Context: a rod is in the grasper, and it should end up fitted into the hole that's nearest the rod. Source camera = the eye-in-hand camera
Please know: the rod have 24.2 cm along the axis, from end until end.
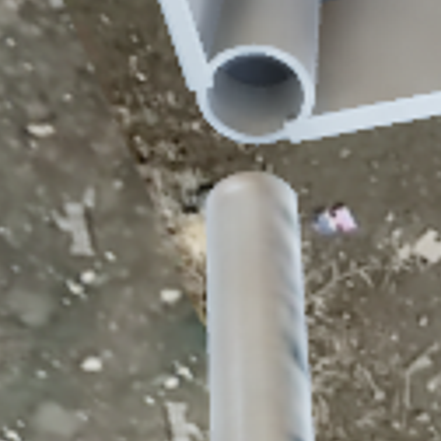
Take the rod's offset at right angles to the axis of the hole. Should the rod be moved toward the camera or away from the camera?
toward the camera

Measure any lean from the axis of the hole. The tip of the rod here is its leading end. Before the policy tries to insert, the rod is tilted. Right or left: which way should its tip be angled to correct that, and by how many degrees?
Right, 6 degrees

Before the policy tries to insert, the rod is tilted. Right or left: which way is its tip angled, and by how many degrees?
Left, 6 degrees

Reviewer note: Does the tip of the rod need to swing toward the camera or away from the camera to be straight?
The tip needs to swing 7° away from the camera.

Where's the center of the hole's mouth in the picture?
(255, 95)

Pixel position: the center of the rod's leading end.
(251, 204)

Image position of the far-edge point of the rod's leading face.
(247, 237)

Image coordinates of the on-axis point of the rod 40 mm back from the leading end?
(260, 398)

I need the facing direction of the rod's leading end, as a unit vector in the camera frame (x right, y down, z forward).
[0.00, -0.74, 0.68]

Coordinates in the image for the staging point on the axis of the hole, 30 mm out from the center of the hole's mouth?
(243, 209)

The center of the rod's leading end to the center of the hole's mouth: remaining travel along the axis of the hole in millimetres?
10.2 mm

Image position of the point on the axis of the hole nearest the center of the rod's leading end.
(251, 132)
